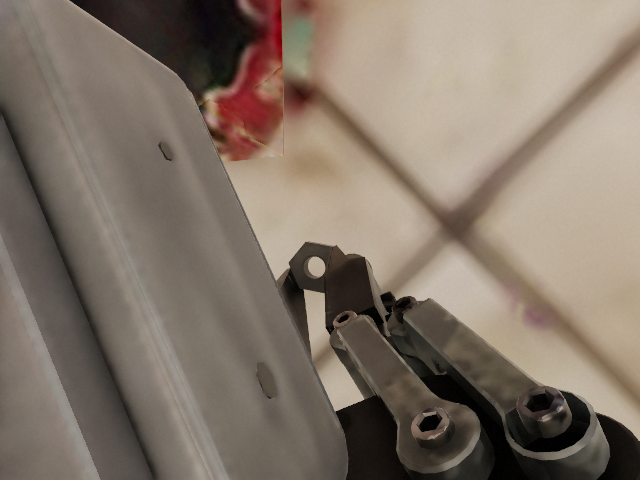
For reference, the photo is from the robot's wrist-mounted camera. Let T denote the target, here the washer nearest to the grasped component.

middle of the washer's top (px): (351, 274)
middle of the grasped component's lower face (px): (318, 265)
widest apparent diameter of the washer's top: 41 px
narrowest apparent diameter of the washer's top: 39 px
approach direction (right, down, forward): [0.28, -0.06, 0.96]
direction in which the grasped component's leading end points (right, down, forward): [0.17, -0.02, 0.98]
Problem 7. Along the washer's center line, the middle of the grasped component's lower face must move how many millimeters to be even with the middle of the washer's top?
Hard to tell when looking along the axis: probably 17 to 39 mm. A look from the side would help.
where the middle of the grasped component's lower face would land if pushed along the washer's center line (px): (343, 256)
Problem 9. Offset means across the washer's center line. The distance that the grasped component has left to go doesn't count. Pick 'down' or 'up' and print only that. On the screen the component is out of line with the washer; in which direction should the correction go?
down
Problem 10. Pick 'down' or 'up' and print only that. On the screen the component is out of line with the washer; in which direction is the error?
up
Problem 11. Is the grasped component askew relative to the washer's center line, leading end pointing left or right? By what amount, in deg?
left, 6°
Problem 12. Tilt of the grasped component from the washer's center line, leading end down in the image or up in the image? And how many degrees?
down, 2°
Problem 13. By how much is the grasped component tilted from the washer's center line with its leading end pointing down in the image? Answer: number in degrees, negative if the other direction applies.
2
